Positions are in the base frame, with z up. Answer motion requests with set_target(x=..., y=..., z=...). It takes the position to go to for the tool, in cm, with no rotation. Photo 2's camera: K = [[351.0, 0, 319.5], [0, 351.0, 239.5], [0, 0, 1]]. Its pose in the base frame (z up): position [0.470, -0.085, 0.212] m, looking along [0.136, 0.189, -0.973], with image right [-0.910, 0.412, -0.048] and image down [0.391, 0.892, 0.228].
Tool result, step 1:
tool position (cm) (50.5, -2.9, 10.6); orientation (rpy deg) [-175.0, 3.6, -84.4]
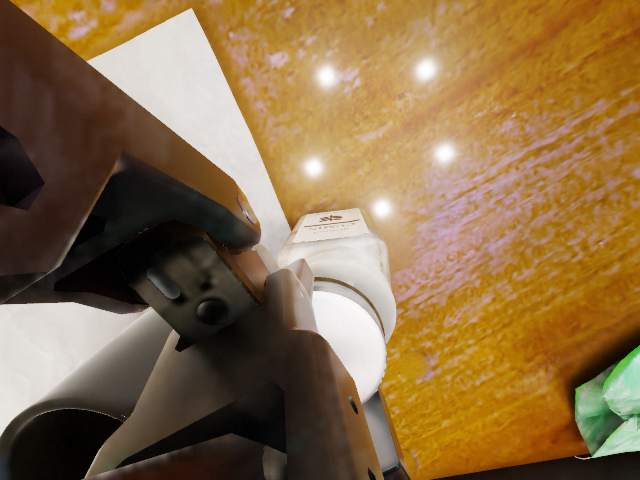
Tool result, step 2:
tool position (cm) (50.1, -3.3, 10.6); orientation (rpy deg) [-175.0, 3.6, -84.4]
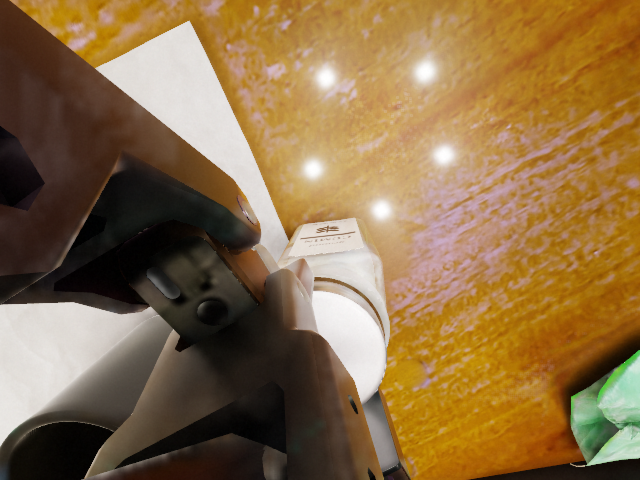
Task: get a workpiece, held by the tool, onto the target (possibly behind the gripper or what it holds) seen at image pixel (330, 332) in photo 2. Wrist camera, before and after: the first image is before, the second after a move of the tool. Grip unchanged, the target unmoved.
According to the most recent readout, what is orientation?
[-175.0, 3.6, -84.4]
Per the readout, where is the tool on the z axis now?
10.6 cm
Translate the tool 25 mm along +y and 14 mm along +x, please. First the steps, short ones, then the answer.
Now at (50.1, -3.3, 10.6)
Move by (1.4, 2.5, 0.0)
x: 50.1 + 1.4 = 51.5
y: -3.3 + 2.5 = -0.8
z: 10.6 + 0.0 = 10.6
So: set_target(x=51.5, y=-0.8, z=10.6)
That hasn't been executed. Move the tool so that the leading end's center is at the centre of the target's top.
set_target(x=49.7, y=-3.3, z=10.4)
